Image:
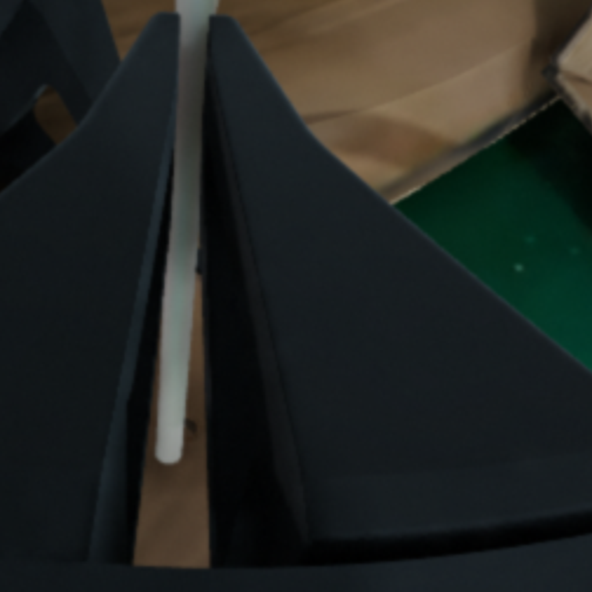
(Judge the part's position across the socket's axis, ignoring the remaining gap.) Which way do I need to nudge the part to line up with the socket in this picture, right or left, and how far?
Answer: Right, 1.1 mm
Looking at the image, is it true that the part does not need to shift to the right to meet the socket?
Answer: No
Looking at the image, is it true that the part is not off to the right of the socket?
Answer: Yes
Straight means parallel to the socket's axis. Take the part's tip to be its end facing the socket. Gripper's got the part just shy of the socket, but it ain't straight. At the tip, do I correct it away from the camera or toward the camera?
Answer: Away
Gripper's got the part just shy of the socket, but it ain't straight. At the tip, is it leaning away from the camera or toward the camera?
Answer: Toward
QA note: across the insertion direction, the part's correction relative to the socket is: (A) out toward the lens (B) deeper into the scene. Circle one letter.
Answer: B
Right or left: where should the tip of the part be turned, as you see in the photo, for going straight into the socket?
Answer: left
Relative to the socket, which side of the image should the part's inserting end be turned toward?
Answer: Left
